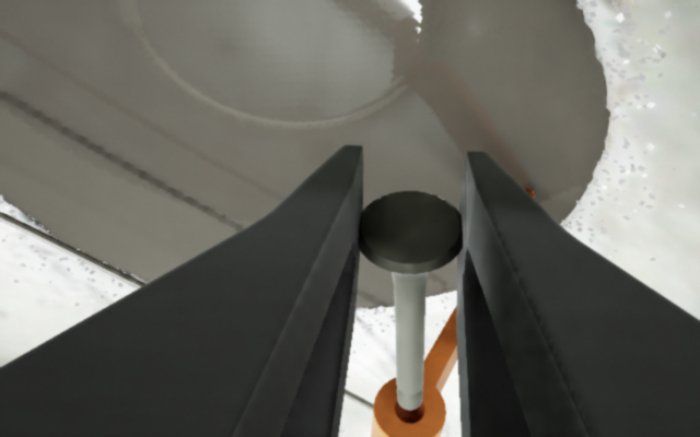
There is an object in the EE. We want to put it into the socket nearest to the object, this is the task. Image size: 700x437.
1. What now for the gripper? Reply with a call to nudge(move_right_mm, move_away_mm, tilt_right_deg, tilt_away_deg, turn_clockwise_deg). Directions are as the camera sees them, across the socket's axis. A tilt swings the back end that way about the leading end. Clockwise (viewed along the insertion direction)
nudge(0.3, 0.5, 5, -5, 0)
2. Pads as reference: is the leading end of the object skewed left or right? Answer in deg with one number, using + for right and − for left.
3
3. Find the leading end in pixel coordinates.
(409, 398)
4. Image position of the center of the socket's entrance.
(409, 408)
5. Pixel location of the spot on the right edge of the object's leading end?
(422, 401)
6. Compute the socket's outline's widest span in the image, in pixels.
31 px
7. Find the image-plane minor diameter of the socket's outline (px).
28 px
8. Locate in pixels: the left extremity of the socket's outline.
(395, 405)
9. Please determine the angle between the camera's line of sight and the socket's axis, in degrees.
22 degrees
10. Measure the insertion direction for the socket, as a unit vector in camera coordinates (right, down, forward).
[-0.01, 0.59, 0.81]
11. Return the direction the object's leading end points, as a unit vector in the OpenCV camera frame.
[0.06, 0.67, 0.74]
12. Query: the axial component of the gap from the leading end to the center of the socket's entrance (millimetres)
6.0 mm
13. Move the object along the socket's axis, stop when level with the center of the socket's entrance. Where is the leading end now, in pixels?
(407, 410)
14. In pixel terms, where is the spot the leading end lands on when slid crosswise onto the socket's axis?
(412, 396)
